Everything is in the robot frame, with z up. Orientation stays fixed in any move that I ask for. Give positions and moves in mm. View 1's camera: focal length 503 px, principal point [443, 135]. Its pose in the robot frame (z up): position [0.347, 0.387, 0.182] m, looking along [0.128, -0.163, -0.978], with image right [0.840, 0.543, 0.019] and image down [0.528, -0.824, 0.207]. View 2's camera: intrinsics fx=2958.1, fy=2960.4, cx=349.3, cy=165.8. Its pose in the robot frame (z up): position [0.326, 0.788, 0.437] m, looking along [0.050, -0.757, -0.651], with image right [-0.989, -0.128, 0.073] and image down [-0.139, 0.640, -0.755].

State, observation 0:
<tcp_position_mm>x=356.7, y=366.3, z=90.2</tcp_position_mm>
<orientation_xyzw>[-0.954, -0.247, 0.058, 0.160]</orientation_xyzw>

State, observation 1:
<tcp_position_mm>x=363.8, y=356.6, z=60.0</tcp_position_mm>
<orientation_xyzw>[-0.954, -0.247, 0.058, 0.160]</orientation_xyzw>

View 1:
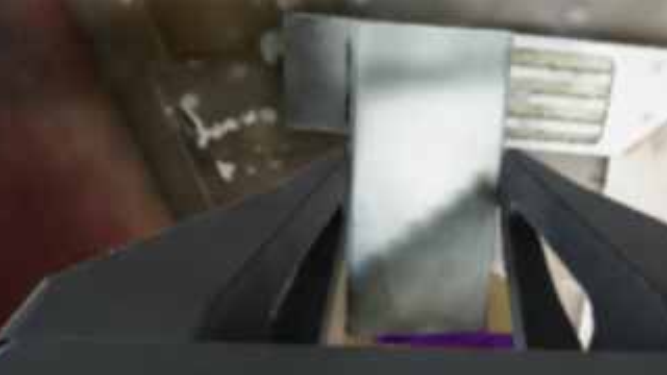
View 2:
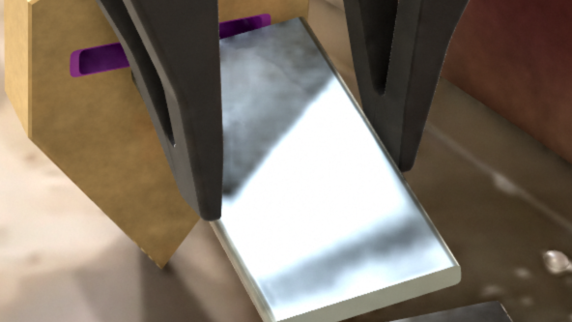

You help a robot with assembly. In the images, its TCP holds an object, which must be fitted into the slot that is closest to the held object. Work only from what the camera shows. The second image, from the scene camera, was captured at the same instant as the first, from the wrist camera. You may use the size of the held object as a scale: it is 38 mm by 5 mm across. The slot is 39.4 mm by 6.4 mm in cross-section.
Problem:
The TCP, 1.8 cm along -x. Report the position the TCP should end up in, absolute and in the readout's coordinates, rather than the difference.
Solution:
x=345.8, y=356.6, z=60.0

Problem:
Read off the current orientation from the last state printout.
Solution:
[-0.954, -0.247, 0.058, 0.160]

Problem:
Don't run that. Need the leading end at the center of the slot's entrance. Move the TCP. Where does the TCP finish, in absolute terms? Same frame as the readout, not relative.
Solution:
x=373.0, y=361.4, z=63.3

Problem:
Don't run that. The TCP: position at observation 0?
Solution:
x=356.7, y=366.3, z=90.2
